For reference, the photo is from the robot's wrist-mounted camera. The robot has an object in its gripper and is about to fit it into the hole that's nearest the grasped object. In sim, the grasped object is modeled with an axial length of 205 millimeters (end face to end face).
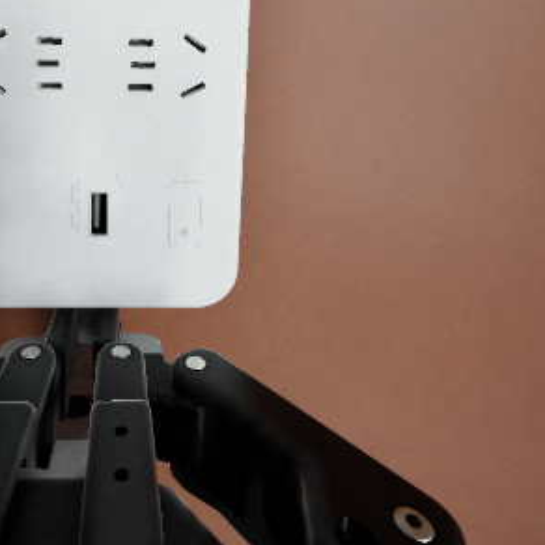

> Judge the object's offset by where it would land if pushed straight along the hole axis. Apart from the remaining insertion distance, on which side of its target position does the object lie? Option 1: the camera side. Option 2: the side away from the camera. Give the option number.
2

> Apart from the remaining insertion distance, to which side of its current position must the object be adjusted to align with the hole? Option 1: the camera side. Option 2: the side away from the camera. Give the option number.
1

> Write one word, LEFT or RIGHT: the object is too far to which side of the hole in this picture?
RIGHT

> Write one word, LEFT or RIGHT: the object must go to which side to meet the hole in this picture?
LEFT

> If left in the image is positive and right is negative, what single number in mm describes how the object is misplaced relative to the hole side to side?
-4.5 mm
